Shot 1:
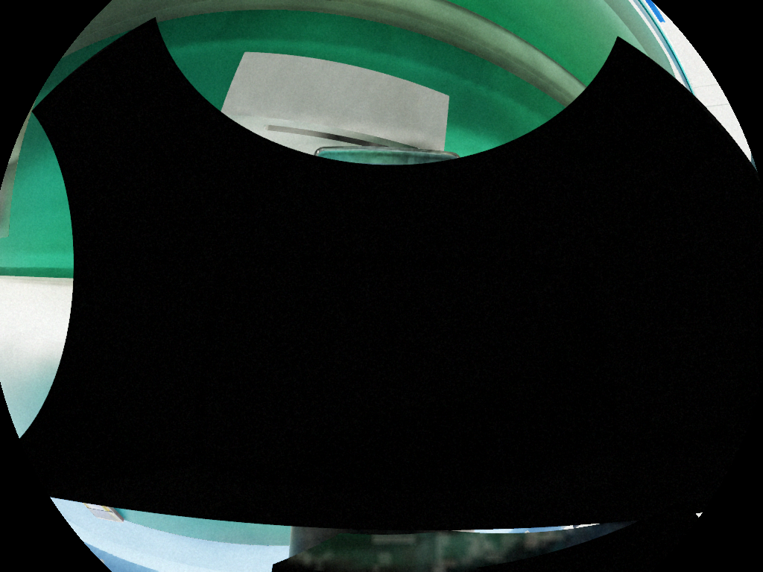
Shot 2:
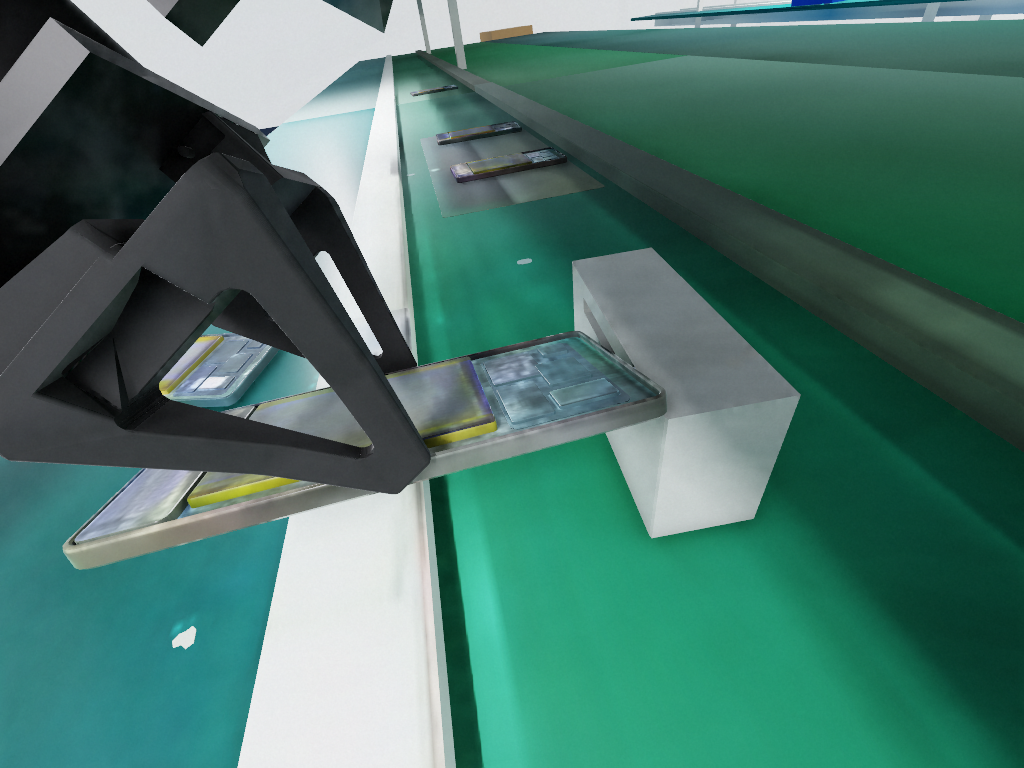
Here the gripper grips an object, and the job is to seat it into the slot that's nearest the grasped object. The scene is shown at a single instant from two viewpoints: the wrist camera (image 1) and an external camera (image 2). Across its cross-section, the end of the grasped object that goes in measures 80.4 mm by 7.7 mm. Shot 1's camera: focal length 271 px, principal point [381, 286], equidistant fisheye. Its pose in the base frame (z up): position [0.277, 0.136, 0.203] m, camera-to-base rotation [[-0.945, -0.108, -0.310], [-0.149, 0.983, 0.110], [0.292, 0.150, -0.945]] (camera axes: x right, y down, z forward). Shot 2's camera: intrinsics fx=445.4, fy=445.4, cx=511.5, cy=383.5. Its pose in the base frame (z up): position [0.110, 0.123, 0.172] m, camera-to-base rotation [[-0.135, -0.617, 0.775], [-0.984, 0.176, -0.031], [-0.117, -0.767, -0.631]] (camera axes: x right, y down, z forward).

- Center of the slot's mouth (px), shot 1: [333, 137]
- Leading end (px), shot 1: [388, 148]
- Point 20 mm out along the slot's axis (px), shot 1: [326, 168]
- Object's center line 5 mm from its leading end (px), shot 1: [388, 156]
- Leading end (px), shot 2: [617, 363]
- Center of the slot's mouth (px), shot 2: [606, 347]
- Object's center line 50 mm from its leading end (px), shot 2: [488, 394]
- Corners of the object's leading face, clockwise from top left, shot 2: [580, 329], [670, 391], [671, 414], [582, 345]
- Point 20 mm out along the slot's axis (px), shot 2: [563, 355]
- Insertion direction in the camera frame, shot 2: [0.98, -0.18, 0.03]
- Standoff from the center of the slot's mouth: 5 mm
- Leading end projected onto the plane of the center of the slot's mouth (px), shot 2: [631, 361]
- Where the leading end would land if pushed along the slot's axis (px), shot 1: [389, 140]
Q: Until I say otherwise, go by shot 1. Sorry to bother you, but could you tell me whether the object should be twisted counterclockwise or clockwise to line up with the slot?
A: Clockwise
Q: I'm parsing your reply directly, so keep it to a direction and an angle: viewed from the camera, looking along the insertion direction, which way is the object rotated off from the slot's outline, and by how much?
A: counterclockwise 16°
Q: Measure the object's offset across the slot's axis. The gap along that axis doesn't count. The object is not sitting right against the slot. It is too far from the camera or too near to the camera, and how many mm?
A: Too near to the camera, by 9 mm.
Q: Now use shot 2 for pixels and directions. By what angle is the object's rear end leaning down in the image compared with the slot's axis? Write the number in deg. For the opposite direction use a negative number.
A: +3
